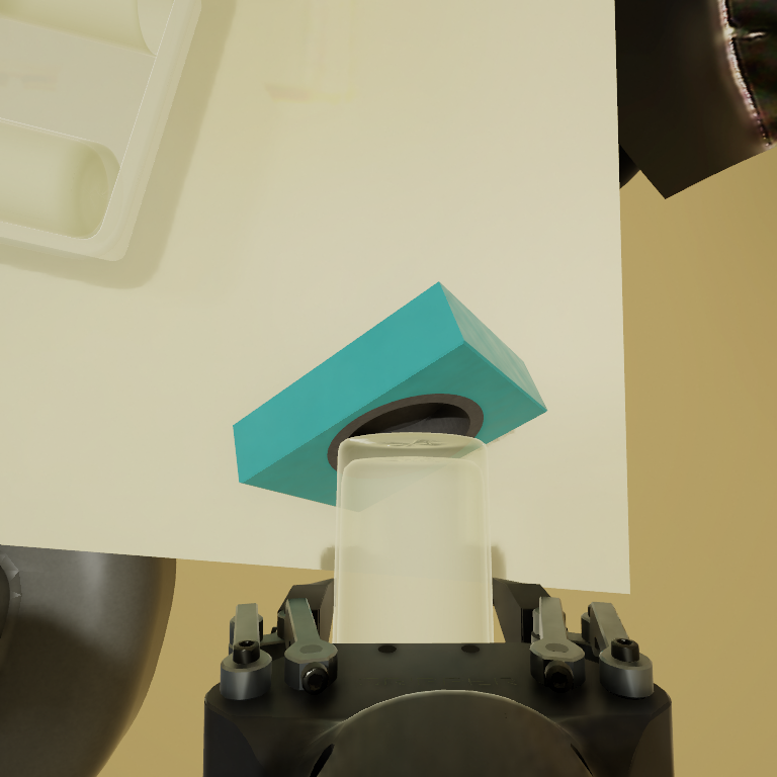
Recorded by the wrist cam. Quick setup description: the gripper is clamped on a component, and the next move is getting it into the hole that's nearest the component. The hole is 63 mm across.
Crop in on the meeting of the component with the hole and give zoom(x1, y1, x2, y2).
zoom(170, 210, 650, 690)
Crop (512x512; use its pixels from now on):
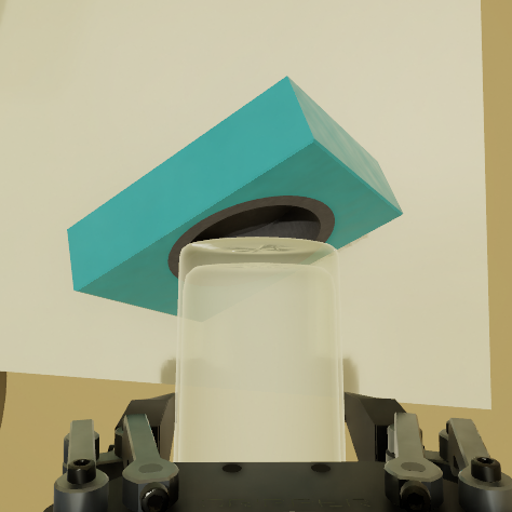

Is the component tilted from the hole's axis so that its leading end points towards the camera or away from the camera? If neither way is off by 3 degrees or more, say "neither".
towards

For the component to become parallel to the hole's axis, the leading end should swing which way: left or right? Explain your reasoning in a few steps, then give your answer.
Leading end at (258, 246)
50 mm back along its center line: (258, 378)
If it were straight, that would be at (297, 369)
The difference has a component of 41.3 px left
At about 2.76 px/mm, that's 41.3 / 2.76 = 15.0 mm
Its rear end leans asin(15.0 / 50) = 17° that way, so its leading end points right
Answer: left

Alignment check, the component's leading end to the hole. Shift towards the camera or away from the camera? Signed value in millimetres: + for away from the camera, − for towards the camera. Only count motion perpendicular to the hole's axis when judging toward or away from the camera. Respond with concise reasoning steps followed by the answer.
Leading end at (258, 246), hole at (252, 245)
Gap along the axis ≈ 13.4 mm
Pushed straight in, it lands at (249, 218)
Its miss has a component of 27.4 px towards the camera
Scale that way ≈ 1.1 px/mm
Offset = 27.4 / 1.1 = 24.9 mm
Answer: 24.9
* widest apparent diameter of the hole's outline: 142 px
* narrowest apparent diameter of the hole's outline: 65 px
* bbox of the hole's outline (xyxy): [183, 205, 320, 279]
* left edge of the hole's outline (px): (185, 267)
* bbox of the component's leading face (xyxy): [183, 235, 335, 254]
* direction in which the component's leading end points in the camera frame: [0.01, -0.98, 0.22]
